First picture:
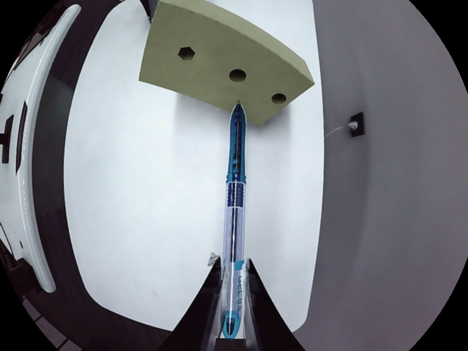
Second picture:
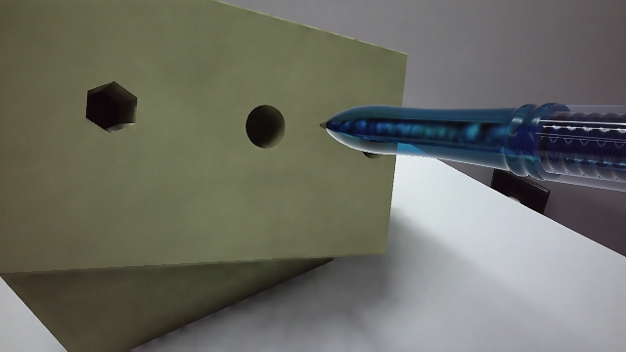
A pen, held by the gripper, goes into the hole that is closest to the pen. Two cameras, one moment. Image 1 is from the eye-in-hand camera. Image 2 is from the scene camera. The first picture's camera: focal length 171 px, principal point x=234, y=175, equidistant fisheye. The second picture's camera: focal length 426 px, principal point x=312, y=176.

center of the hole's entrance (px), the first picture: x=237, y=75
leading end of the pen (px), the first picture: x=238, y=99
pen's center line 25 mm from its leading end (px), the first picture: x=237, y=131
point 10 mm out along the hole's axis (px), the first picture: x=237, y=83
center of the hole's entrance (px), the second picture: x=266, y=126
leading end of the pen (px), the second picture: x=319, y=124
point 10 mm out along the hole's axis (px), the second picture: x=281, y=126
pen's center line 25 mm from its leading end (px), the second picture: x=391, y=130
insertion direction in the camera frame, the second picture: [-0.52, -0.10, 0.85]
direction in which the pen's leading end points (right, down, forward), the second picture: [-0.54, -0.14, 0.83]
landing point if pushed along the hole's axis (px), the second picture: x=270, y=125
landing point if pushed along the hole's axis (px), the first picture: x=239, y=76

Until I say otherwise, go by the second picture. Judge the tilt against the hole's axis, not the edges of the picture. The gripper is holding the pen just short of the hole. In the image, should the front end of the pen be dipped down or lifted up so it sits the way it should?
down

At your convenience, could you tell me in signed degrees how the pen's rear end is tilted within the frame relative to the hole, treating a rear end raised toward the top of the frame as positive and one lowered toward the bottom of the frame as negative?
-2.5°

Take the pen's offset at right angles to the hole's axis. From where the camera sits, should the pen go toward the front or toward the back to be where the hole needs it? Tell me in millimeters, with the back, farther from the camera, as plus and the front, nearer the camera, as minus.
-1.5 mm

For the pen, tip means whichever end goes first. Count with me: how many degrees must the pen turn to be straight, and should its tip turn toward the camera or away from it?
1.7 degrees, away from the camera.

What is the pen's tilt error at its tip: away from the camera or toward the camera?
The tip is off by 1.7° toward the camera.
